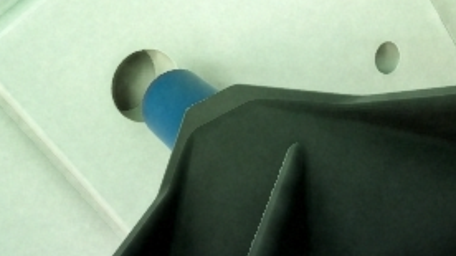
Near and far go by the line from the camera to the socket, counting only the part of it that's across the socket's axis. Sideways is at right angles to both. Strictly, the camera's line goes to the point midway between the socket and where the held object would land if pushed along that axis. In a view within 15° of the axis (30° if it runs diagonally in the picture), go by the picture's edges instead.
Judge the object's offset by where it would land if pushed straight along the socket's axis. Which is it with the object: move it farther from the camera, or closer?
Move it closer to the camera, 4 mm.
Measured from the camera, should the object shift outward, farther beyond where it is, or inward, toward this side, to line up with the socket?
Inward
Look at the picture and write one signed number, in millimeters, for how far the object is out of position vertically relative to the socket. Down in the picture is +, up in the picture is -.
+1 mm
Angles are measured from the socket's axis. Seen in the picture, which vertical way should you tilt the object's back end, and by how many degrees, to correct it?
Up, 8°
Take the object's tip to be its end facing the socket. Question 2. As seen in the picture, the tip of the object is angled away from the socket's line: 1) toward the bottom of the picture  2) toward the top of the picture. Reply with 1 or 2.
2
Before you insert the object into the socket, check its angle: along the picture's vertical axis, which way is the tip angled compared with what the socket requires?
Up
